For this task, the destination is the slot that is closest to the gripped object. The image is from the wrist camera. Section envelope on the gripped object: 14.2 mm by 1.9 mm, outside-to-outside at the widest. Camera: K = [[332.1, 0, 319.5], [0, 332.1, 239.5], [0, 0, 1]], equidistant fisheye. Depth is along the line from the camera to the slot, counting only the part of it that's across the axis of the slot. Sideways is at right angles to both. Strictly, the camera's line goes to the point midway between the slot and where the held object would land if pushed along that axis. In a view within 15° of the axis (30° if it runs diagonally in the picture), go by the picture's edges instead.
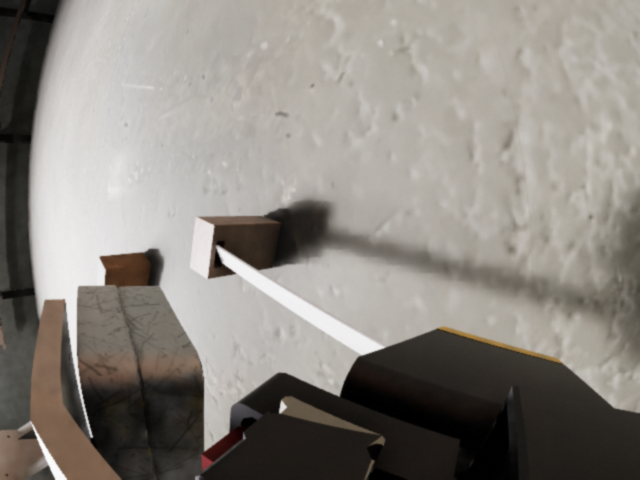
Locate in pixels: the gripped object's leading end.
[220, 254]
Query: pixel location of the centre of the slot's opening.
[219, 254]
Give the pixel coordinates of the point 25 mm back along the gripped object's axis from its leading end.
[238, 266]
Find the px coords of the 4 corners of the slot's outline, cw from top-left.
[216, 241], [224, 240], [221, 267], [213, 268]
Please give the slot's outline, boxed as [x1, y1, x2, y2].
[213, 240, 224, 268]
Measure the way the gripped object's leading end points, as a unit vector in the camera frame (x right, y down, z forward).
[-0.68, -0.27, 0.68]
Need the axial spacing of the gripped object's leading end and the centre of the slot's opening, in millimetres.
0.9
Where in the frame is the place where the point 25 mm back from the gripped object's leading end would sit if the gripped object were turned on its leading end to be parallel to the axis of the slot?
[243, 266]
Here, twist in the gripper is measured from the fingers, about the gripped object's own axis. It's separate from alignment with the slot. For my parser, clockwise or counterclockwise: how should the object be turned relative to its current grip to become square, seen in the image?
clockwise
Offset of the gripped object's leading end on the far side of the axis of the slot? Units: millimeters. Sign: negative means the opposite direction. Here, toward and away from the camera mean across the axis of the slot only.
-0.4
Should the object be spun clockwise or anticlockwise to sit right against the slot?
clockwise
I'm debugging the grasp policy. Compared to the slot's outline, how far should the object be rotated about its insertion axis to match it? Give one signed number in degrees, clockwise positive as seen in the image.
28°
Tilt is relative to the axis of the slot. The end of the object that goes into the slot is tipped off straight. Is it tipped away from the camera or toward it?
away
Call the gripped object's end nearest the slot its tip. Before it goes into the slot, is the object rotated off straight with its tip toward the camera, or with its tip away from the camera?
It's rotated with its tip away from the camera.
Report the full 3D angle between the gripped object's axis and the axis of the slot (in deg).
10
